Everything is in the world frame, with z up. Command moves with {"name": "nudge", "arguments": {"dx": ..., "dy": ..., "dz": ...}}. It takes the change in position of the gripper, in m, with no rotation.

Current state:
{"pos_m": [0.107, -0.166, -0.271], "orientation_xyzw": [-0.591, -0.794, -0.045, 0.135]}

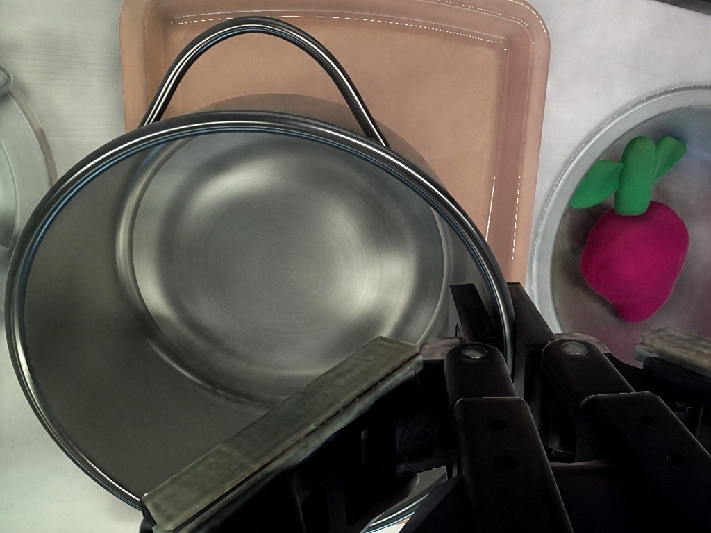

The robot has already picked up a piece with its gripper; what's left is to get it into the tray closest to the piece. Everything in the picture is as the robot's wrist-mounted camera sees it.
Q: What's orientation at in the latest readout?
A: [-0.591, -0.794, -0.045, 0.135]

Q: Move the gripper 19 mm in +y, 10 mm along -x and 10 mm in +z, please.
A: {"name": "nudge", "arguments": {"dx": -0.010, "dy": 0.019, "dz": 0.010}}
